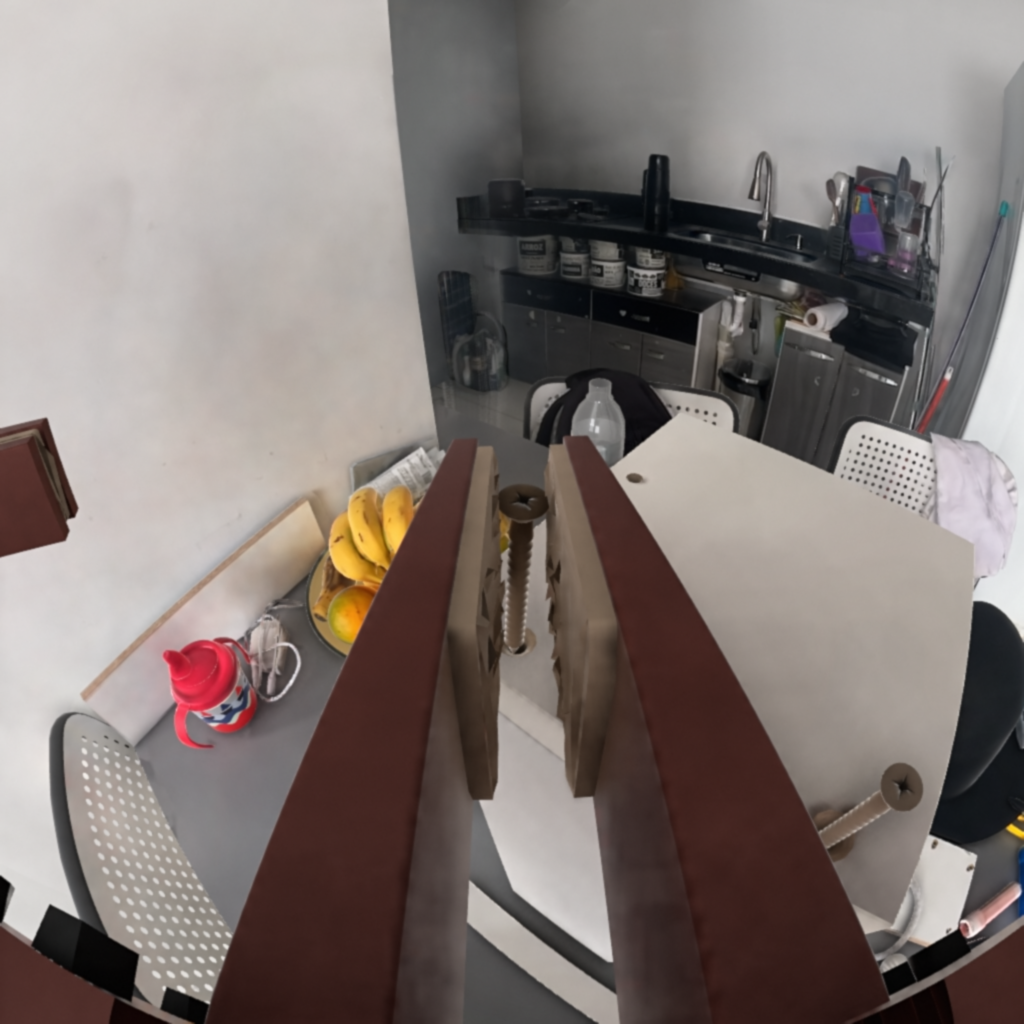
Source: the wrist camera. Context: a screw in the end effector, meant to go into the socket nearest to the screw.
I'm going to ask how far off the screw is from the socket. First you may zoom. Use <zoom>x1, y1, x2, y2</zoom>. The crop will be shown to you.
<zoom>400, 540, 600, 740</zoom>
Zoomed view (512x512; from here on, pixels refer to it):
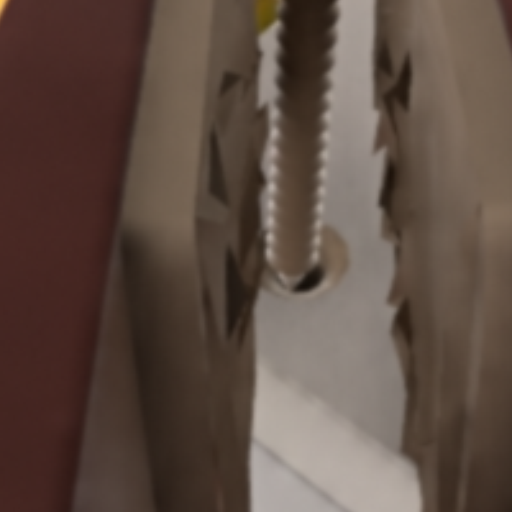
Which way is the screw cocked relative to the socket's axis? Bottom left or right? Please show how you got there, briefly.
Bottom at (289, 294)
20 mm back along its center line: (301, 110)
If it were straight, that would be at (273, 108)
The difference has a component of 28.0 px right
At about 16.5 px/mm, that's 28.0 / 16.5 = 1.7 mm
Its top leans asin(1.7 / 20) = 5° that way, so its bottom points left
So: left
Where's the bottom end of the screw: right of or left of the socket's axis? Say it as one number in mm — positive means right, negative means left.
-0.9
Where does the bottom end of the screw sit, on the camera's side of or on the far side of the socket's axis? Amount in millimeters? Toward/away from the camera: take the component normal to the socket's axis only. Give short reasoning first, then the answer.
Bottom at (289, 294), socket at (299, 258)
Gap along the axis ≈ 2.8 mm
Pushed straight in, it lands at (291, 314)
Its miss has a component of 55.6 px towards the camera
Scale that way ≈ 10.84 px/mm
Offset = 55.6 / 10.84 = 5.1 mm
So: 5.1 mm to the camera's side
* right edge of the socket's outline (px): (342, 254)
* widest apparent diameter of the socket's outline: 85 px
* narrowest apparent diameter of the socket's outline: 67 px
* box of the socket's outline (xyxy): [257, 225, 341, 293]
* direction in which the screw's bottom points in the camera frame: [-0.04, 0.77, 0.64]
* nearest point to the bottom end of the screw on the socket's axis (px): (297, 236)
